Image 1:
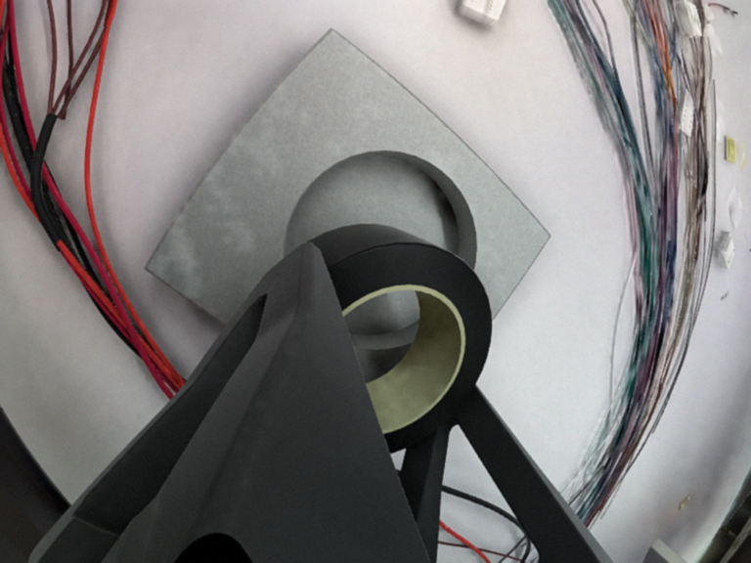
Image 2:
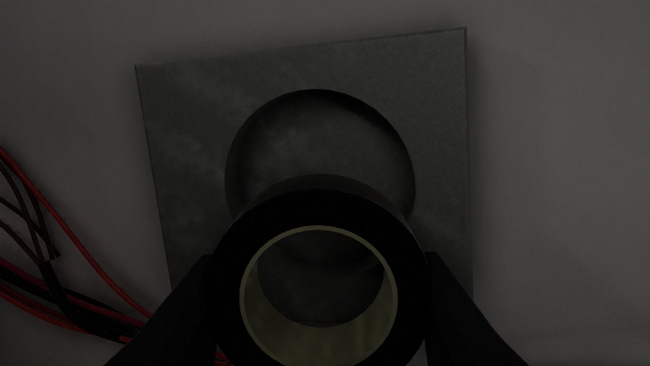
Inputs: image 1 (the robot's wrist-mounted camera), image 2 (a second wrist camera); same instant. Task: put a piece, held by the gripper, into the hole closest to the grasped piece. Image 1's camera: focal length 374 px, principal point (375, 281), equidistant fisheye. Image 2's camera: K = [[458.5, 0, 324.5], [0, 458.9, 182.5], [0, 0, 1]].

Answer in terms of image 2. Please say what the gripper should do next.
Swing the piece's back end 11 deg left, pivoting on its leading end. Shift the piece 0.0043 m left and 0.0211 m up in the image. Then slide it straight in.
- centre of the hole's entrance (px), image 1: (387, 253)
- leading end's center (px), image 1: (359, 328)
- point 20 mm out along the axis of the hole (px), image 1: (410, 265)
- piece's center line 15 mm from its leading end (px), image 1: (382, 355)
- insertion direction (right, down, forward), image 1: [-0.26, -0.21, 0.94]
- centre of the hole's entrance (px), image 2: (315, 188)
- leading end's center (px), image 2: (320, 269)
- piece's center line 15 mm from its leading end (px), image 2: (319, 291)
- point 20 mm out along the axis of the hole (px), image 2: (298, 205)
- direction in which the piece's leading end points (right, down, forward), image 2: [0.02, -0.20, 0.98]
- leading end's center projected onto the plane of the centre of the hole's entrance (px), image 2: (329, 253)
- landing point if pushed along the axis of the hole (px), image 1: (350, 315)
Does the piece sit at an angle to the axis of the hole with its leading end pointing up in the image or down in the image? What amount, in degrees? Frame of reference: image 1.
7 deg up
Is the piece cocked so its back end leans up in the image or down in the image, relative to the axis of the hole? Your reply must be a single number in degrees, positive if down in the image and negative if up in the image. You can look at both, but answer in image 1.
7
